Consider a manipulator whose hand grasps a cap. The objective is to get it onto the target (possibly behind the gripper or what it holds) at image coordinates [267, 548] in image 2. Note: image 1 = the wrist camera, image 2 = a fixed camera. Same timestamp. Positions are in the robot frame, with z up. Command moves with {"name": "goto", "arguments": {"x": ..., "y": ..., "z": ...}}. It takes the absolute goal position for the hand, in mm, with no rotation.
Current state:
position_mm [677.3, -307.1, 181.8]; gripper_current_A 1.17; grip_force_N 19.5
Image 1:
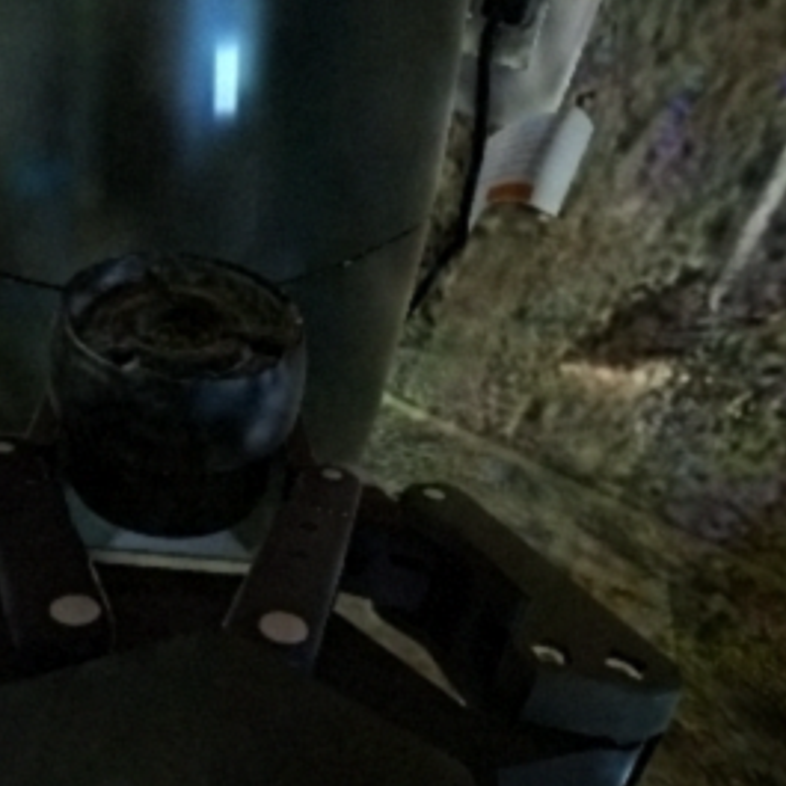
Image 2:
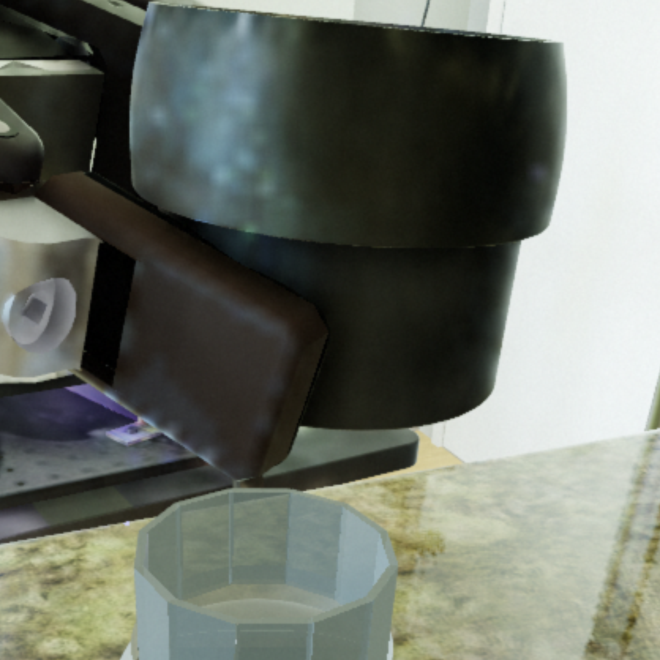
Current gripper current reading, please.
1.17 A

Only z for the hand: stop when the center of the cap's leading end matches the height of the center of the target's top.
{"name": "goto", "arguments": {"x": 677.3, "y": -307.1, "z": 151.9}}
